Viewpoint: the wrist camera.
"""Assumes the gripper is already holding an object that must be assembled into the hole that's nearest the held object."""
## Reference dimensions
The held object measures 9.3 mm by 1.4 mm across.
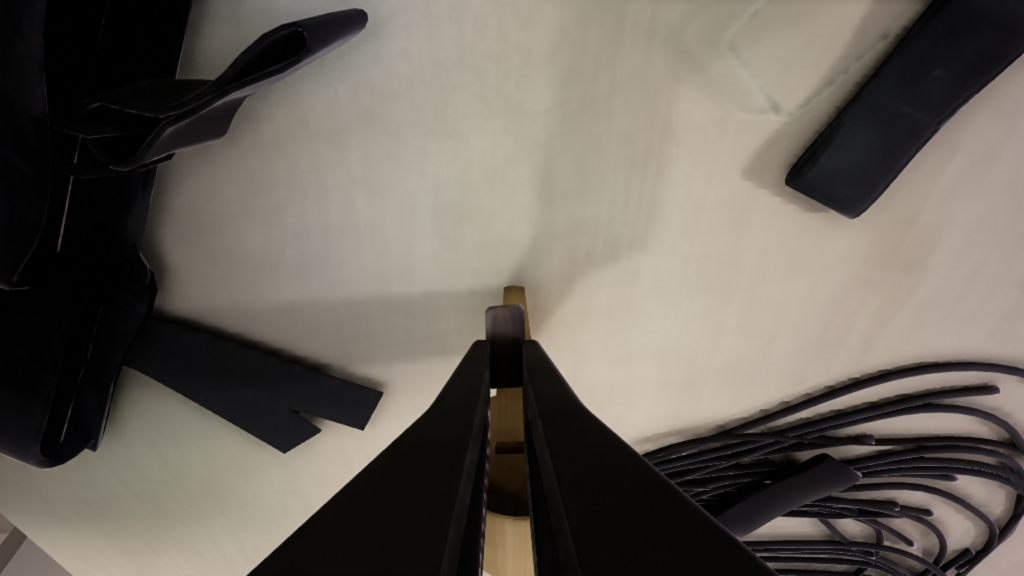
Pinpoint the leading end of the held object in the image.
(506, 386)

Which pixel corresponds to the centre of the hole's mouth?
(519, 447)

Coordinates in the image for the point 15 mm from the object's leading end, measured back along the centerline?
(504, 327)

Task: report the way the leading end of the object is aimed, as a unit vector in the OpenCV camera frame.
[0.03, 0.93, 0.36]

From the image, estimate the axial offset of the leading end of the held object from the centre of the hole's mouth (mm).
10.2

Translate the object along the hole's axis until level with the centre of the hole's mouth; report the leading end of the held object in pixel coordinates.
(507, 415)

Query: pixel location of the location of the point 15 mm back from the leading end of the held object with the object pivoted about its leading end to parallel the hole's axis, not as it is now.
(504, 338)

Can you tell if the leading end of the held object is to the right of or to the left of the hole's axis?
left

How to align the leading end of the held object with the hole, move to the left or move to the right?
right

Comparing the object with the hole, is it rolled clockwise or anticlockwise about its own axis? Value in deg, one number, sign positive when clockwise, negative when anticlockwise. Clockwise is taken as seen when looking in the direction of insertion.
-2

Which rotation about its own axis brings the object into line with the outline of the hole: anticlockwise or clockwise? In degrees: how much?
2° clockwise

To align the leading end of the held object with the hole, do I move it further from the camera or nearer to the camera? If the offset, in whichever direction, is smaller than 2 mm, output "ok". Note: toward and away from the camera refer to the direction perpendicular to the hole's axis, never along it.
nearer

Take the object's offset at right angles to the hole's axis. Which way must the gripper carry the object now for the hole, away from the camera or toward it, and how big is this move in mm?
Toward the camera, 9.2 mm.

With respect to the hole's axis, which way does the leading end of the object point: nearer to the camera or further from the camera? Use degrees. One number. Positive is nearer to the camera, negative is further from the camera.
+17

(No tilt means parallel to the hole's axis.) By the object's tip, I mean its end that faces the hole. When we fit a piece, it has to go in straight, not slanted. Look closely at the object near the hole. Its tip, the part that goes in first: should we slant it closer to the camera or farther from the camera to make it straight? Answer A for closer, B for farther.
B
